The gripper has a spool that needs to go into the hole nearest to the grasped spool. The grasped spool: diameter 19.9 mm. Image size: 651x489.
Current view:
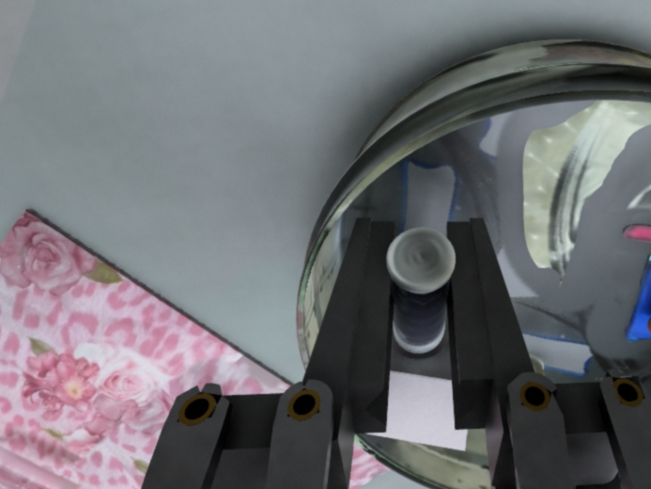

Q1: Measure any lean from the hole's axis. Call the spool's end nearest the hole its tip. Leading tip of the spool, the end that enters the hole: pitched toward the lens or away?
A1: Away
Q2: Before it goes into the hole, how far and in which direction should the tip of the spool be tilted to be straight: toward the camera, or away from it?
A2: 26° toward the camera
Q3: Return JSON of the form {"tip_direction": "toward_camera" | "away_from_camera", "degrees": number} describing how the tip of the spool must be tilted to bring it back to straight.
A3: {"tip_direction": "toward_camera", "degrees": 26}
